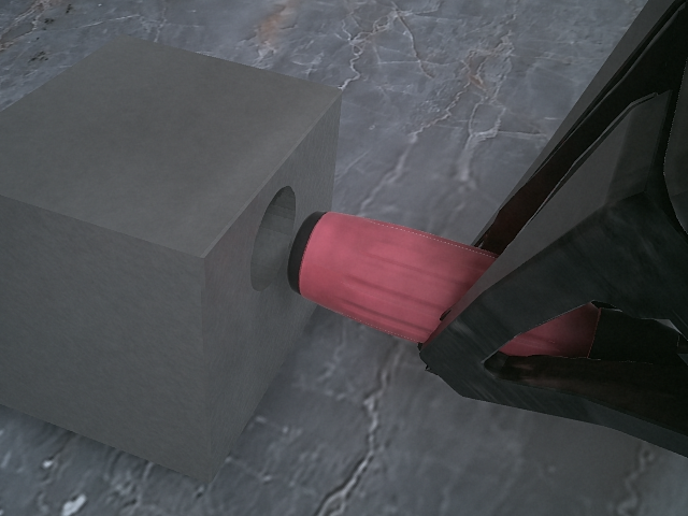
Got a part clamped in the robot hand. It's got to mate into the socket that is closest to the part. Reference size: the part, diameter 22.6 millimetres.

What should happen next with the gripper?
It's lined up and straight, so slide it straight in.
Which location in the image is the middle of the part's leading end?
(298, 248)
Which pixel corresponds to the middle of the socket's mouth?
(274, 239)
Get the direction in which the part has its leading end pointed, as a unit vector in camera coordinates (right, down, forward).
[-0.93, -0.29, 0.24]
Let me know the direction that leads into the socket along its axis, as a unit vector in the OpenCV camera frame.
[-0.94, -0.28, 0.21]
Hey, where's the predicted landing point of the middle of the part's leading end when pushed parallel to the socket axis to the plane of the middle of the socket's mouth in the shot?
(273, 240)
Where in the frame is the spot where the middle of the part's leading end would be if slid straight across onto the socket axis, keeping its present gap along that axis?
(298, 246)
